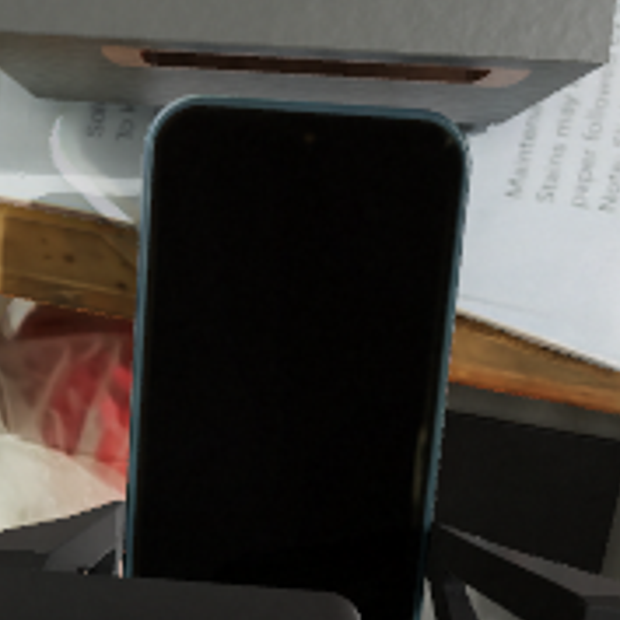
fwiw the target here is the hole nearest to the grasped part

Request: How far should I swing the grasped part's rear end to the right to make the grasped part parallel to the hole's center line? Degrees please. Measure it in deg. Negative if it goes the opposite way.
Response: 0

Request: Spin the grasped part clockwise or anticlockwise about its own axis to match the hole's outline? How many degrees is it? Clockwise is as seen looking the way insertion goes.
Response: 1° anticlockwise

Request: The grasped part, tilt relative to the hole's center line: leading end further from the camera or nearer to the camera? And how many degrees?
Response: 2° nearer

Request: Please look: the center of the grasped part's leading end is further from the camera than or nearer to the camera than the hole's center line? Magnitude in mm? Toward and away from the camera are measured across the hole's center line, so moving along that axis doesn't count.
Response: Can't tell exactly from this view: somewhere between 5.0 mm nearer and 9.0 mm further. I'd look again from closer, or from another side.

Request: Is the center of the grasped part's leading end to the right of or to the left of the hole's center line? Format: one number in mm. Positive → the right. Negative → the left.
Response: +0.1

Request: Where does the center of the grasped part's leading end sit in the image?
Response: (309, 103)

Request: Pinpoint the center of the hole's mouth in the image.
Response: (311, 67)

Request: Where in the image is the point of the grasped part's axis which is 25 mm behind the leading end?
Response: (301, 205)

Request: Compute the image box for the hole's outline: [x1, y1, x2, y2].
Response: [141, 50, 487, 82]

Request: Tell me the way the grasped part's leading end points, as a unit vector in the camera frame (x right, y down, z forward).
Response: [0.06, -0.99, -0.14]

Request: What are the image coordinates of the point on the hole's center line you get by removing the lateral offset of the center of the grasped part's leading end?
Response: (309, 103)

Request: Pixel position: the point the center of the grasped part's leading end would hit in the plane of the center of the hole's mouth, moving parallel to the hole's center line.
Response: (312, 67)
